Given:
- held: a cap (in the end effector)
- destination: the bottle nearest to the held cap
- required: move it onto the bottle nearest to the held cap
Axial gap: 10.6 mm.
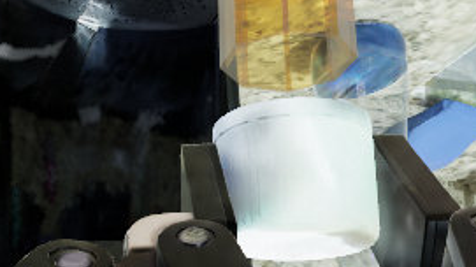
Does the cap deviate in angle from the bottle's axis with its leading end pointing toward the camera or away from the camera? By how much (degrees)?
Toward, 1°

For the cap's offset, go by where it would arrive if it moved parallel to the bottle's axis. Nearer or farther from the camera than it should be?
farther

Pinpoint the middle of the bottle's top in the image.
(287, 62)

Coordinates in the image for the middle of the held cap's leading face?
(290, 127)

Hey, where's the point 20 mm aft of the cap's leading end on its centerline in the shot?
(293, 222)

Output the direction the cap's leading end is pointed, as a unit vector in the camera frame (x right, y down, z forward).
[0.03, -0.95, 0.30]

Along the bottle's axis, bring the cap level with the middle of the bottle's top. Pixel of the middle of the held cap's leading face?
(287, 81)

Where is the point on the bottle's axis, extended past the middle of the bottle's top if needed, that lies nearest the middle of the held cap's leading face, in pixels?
(289, 111)

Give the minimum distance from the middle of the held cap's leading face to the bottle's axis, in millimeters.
8.1 mm
